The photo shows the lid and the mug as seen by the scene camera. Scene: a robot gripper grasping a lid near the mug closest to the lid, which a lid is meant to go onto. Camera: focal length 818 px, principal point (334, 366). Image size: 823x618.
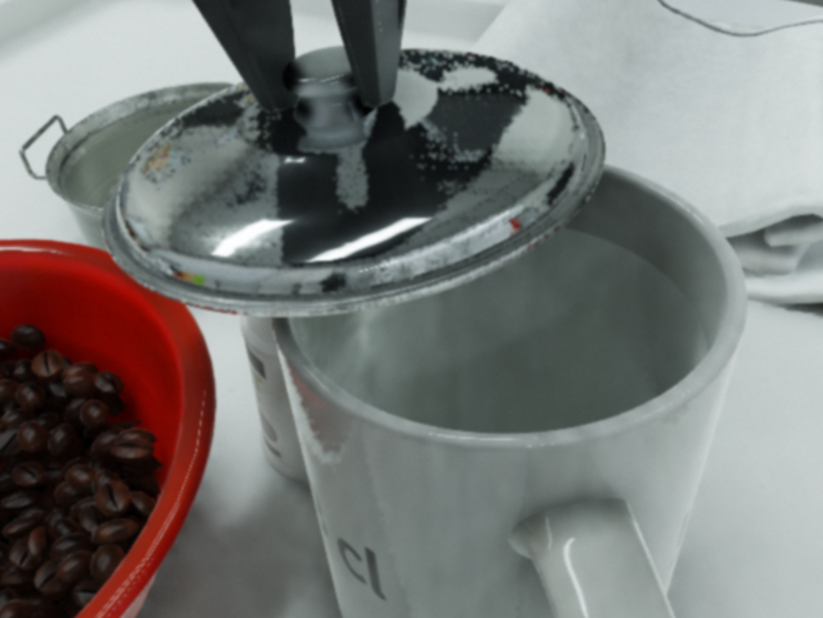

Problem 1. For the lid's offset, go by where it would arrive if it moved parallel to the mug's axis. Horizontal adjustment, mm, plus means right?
26.9 mm
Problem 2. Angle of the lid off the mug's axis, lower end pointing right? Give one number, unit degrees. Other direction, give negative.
3
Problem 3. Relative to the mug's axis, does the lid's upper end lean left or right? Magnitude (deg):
Left, 3°
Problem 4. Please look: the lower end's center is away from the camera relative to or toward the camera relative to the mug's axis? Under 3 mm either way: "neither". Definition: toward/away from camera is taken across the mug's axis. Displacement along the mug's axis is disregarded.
Away
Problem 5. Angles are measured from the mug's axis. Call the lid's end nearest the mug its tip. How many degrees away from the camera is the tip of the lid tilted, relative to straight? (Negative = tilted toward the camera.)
-3°
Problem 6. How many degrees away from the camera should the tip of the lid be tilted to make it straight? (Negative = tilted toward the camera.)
3°
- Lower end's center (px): (345, 168)
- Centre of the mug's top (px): (498, 265)
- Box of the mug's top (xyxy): [271, 148, 749, 441]
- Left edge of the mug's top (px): (270, 279)
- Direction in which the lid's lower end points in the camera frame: [0.17, 0.75, 0.64]
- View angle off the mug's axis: 52°
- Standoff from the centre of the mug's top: 7.9 mm
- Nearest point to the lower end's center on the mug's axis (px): (500, 228)
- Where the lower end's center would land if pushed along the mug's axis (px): (349, 203)
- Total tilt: 5°
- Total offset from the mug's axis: 35.4 mm
